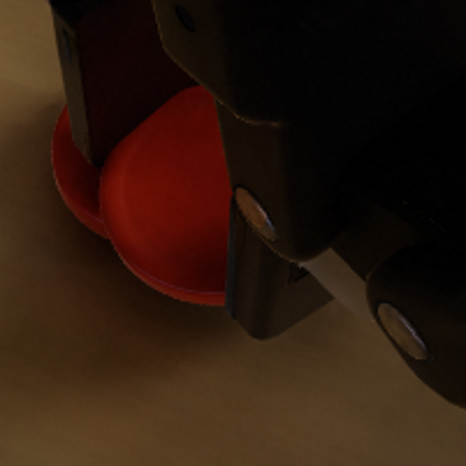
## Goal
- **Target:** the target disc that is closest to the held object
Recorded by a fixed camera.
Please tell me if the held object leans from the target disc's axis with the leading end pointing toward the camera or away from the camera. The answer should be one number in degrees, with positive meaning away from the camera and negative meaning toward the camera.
7
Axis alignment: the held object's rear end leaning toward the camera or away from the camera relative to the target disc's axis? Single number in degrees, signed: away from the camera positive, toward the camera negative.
-7
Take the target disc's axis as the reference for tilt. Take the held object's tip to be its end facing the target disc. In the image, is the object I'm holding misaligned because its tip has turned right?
Yes
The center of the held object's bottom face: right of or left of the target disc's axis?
Right
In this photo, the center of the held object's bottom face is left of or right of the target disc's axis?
Right
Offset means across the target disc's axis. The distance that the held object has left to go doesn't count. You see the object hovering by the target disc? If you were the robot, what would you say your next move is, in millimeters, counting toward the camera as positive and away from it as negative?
-11.4 mm
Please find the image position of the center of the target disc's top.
(157, 140)
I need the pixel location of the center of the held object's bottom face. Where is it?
(218, 199)
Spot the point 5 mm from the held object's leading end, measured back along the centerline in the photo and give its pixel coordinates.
(214, 185)
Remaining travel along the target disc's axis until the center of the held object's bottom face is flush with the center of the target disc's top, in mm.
3.1 mm
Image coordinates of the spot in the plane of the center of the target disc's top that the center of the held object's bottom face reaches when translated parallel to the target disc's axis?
(217, 209)
